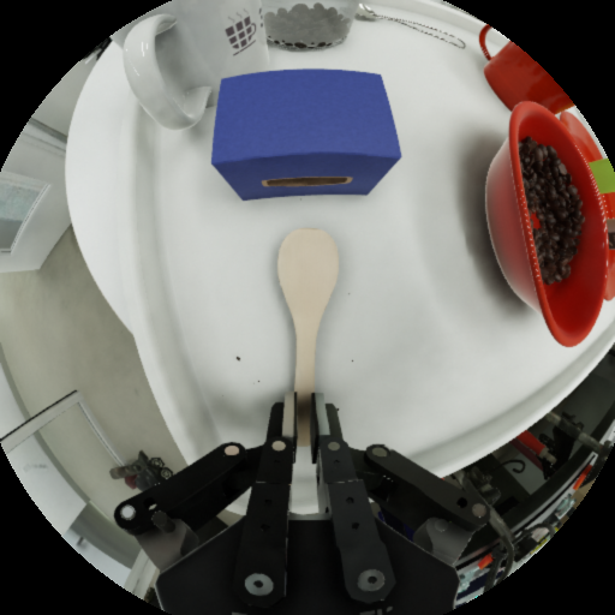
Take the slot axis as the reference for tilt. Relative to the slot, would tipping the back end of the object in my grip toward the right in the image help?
Yes

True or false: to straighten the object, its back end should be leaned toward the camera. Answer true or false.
true

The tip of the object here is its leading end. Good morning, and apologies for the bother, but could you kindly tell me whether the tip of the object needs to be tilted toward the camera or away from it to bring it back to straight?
Away

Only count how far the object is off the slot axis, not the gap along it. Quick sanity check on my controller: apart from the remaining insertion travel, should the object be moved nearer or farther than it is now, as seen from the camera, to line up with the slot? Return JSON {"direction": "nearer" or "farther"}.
{"direction": "nearer"}
